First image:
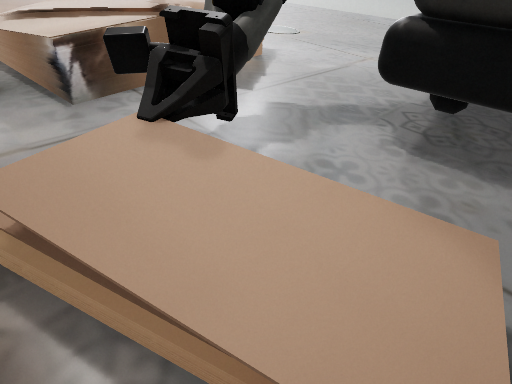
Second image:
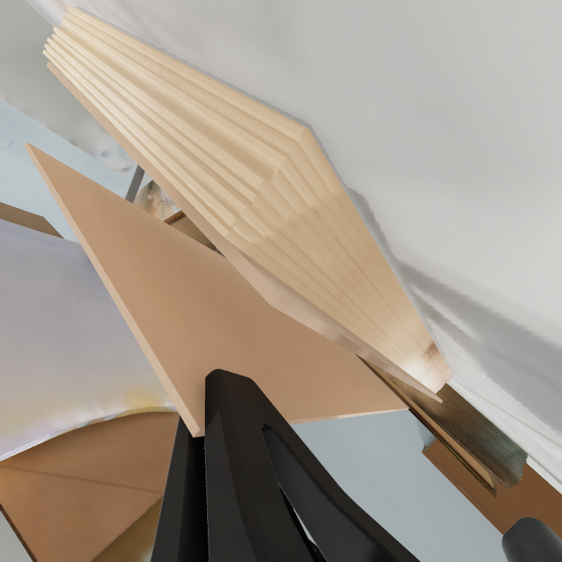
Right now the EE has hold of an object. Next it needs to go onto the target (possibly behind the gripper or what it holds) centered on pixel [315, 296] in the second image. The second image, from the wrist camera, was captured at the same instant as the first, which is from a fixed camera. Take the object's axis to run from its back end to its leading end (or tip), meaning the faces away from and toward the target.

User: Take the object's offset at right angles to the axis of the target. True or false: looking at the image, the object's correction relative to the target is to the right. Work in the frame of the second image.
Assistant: True

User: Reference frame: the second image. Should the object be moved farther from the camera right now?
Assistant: No

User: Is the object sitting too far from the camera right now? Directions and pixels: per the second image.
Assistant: Yes
